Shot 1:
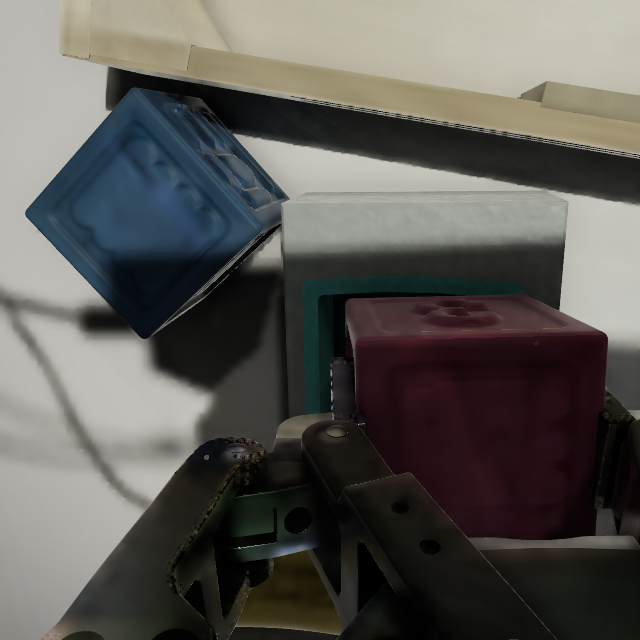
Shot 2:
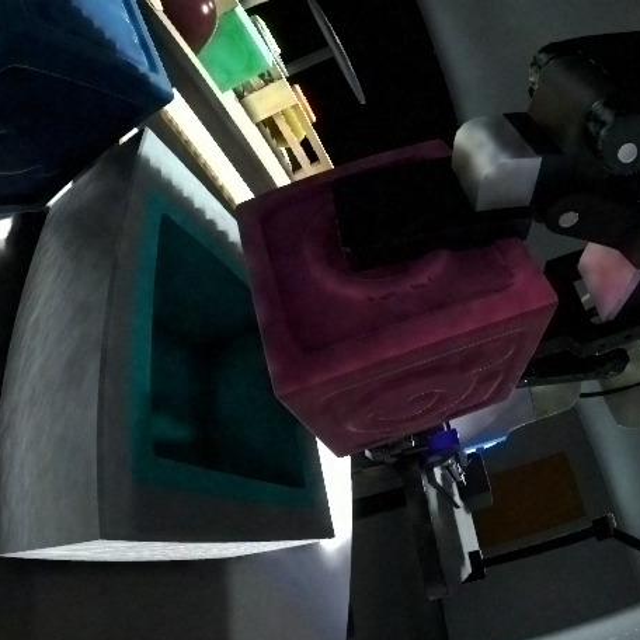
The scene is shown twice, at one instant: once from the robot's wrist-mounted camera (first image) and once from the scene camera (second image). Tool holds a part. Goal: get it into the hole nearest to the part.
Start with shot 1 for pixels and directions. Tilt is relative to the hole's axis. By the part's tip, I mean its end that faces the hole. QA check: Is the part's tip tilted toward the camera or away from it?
The tip is tilted 5° away from the camera.
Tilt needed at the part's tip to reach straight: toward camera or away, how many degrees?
Toward, 5°
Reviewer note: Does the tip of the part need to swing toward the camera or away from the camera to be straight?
The tip needs to swing 5° toward the camera.
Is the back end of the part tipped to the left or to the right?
right
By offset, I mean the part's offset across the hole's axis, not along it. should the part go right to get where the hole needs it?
no
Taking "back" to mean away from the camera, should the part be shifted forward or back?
back
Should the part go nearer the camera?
No
